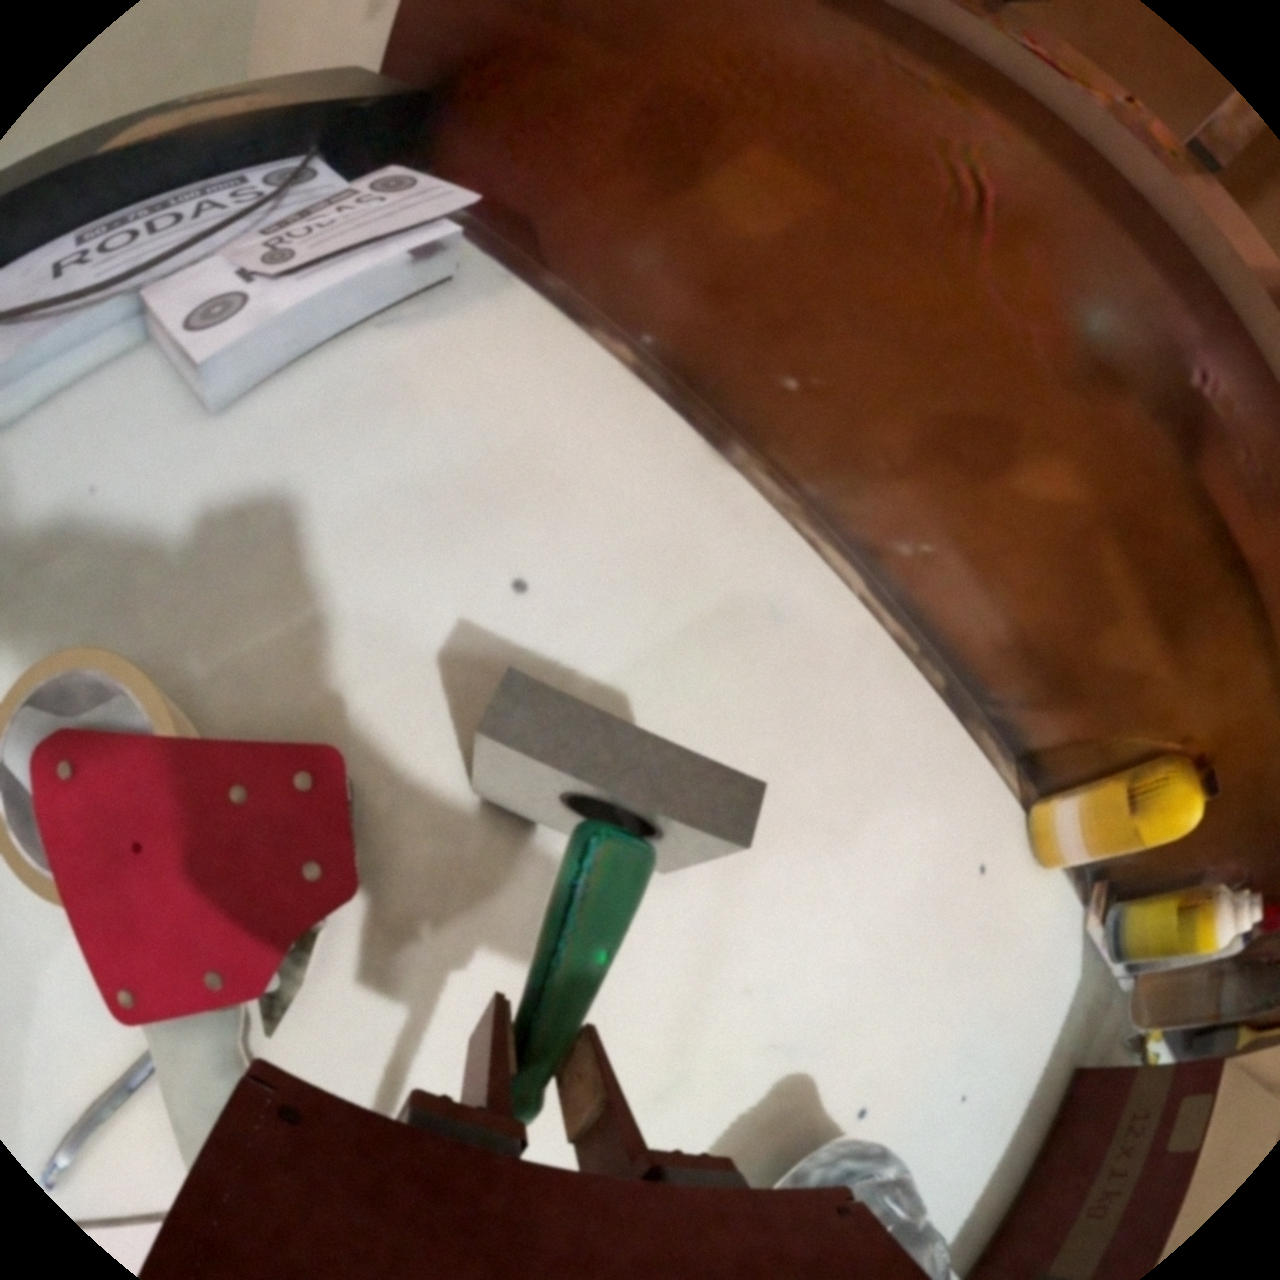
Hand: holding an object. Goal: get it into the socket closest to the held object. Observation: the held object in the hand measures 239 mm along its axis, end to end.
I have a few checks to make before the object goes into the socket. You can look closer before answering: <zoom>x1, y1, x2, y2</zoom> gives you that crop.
<zoom>420, 780, 840, 1200</zoom>
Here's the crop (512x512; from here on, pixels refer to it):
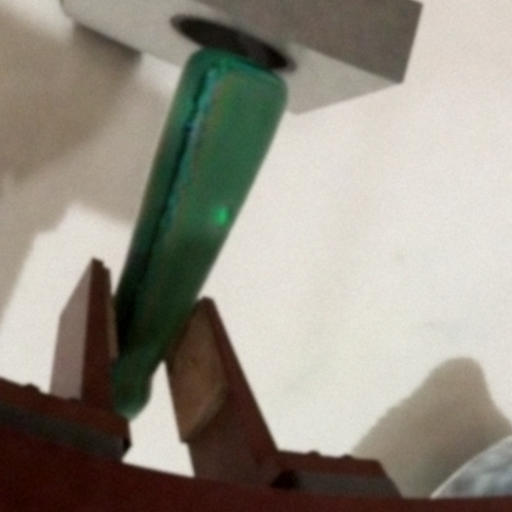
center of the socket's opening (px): [233, 45]
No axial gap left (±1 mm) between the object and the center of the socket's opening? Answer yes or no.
no
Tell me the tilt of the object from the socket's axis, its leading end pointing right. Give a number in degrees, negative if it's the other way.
0
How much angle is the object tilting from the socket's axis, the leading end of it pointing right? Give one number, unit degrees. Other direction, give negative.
0
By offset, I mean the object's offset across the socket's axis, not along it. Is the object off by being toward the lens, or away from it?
Toward the lens, 8 mm.
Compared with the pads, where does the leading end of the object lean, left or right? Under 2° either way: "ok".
ok
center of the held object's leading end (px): [242, 66]
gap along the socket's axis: 7 mm
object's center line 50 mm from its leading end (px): [180, 230]
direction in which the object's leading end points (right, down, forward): [0.32, -0.78, 0.54]
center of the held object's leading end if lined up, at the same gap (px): [225, 66]
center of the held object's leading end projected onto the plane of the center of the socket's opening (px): [250, 44]
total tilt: 0°
